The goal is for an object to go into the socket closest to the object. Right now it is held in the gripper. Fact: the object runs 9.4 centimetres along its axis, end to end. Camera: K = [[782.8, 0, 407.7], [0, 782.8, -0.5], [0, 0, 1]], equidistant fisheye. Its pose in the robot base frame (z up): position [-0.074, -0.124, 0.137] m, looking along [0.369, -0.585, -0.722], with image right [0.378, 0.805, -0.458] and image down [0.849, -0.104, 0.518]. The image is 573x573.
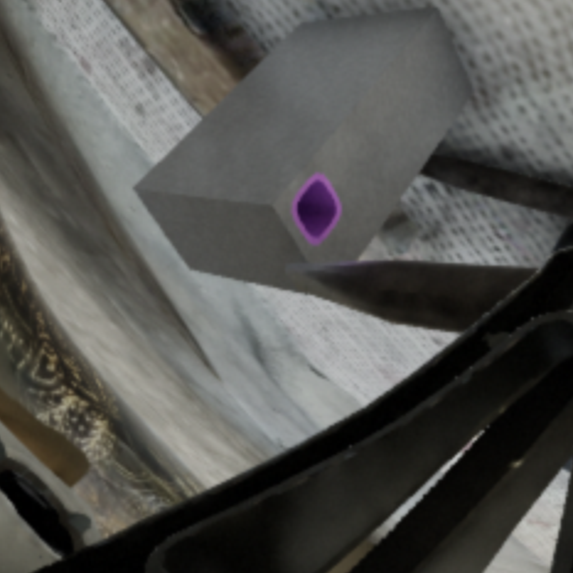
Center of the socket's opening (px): (317, 209)
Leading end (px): (296, 277)
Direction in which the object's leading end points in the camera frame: [-0.70, 0.18, 0.69]
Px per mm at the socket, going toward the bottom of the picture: 5.1
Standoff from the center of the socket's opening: 3 mm
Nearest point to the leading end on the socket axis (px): (327, 210)
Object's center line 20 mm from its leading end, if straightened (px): (382, 292)
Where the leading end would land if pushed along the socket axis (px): (286, 276)
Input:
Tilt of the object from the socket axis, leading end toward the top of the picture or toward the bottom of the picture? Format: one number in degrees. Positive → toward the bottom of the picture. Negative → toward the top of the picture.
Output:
+2
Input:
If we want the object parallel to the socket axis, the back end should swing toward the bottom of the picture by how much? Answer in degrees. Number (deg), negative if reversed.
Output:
+2
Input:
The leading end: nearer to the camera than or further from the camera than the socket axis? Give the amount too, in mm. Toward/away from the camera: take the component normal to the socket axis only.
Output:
6 mm nearer
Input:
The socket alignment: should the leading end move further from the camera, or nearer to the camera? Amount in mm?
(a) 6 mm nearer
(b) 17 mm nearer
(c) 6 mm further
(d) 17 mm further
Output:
c
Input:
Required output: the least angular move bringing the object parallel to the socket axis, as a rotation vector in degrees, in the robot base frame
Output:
[-5, 0, -8]
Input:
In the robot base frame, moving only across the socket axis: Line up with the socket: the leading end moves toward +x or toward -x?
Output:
-x
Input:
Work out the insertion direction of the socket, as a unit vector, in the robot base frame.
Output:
[0.00, -1.00, 0.00]
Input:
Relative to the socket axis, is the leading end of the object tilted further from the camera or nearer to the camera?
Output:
Further
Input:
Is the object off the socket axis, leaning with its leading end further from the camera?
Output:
Yes
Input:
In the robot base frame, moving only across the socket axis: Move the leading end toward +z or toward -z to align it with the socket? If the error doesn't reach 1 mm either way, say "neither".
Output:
-z
